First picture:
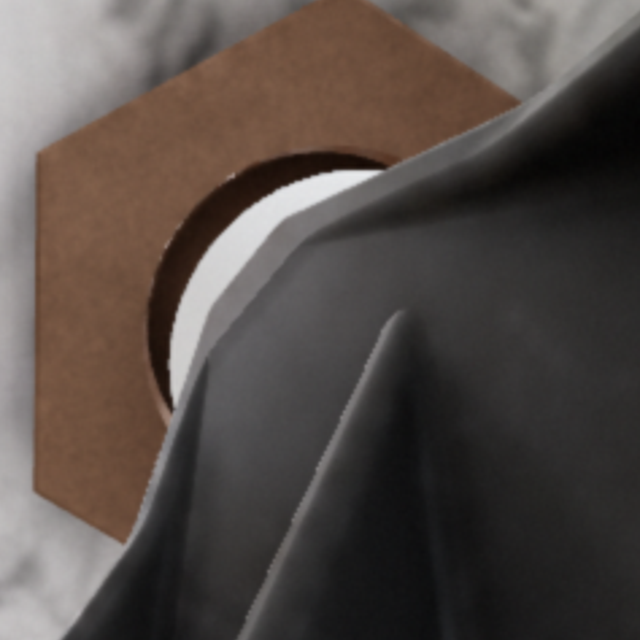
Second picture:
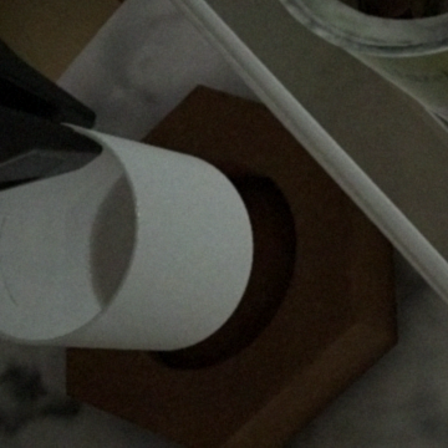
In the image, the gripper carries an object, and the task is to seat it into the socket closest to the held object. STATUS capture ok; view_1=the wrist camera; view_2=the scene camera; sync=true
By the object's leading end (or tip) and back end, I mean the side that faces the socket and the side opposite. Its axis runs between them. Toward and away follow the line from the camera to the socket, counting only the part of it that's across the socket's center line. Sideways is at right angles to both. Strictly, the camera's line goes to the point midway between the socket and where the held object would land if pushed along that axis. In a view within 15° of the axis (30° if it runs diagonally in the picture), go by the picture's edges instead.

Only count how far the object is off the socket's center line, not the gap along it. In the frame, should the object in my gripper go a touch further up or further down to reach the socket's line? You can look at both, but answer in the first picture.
up
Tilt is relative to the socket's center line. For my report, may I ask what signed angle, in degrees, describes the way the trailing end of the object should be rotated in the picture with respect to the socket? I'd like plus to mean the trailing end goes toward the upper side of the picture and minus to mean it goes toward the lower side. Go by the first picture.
+7°
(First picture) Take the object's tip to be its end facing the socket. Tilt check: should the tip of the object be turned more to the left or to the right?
right
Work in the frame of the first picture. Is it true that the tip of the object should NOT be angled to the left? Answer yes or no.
yes
